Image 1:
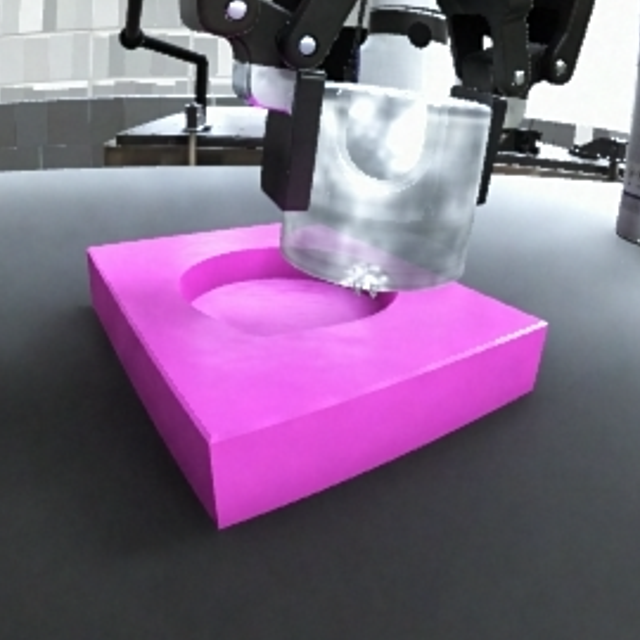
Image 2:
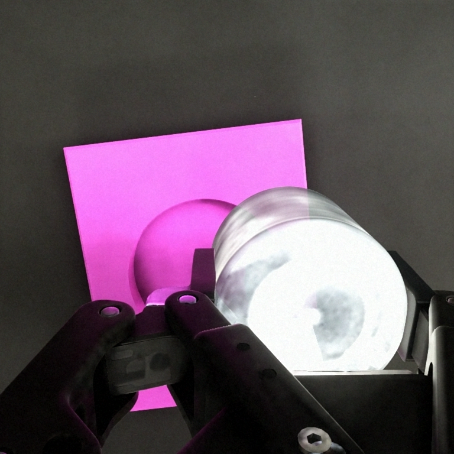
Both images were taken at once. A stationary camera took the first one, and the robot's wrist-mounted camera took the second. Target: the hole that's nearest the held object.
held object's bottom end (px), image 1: [371, 254]
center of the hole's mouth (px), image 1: [286, 282]
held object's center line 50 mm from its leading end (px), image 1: [392, 92]
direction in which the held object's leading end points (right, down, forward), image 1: [-0.12, 0.93, 0.35]
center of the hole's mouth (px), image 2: [201, 279]
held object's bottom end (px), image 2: [281, 265]
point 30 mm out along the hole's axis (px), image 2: [197, 307]
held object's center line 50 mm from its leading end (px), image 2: [304, 323]
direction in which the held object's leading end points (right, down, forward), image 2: [-0.03, -0.26, 0.96]
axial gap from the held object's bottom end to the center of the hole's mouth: 3 mm
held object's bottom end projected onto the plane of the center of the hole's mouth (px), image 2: [280, 263]
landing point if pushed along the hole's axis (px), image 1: [370, 263]
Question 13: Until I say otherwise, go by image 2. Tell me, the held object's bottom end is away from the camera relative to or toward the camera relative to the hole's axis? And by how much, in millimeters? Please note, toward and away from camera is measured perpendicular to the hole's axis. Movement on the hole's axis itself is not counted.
toward, 3 mm
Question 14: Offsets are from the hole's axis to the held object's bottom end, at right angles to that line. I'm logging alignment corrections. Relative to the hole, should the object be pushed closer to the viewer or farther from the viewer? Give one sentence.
It should be pushed farther from the viewer.
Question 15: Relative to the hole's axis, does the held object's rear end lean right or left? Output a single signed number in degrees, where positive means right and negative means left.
1
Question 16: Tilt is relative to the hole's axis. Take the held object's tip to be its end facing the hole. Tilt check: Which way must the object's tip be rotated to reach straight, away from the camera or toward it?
The tip must be rotated 4° away from the camera.
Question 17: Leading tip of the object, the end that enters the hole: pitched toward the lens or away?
Toward the lens
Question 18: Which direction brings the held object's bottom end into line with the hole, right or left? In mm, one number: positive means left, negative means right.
32
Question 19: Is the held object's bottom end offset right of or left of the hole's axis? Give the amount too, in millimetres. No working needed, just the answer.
right, 32 mm
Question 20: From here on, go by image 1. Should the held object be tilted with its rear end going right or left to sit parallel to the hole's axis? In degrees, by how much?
left, 3°
